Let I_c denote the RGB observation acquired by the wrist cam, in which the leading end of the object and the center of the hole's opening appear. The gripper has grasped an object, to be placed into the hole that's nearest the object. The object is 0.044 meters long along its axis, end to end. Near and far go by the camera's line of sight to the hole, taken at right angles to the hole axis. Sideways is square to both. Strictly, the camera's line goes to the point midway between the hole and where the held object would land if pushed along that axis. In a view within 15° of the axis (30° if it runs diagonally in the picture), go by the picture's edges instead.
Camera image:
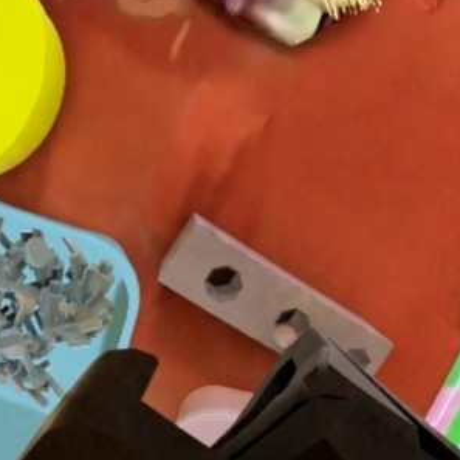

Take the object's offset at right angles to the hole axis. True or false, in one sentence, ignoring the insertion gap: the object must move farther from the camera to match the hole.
True, it must move farther from the camera.
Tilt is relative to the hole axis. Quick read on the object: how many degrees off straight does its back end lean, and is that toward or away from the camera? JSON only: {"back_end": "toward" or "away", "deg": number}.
{"back_end": "toward", "deg": 6}
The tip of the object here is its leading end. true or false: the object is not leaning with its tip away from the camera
false
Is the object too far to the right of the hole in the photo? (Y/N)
N
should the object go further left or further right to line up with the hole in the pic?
further right
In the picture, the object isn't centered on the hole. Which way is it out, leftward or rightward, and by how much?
Leftward, 4.5 mm
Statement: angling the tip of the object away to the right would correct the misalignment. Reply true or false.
true
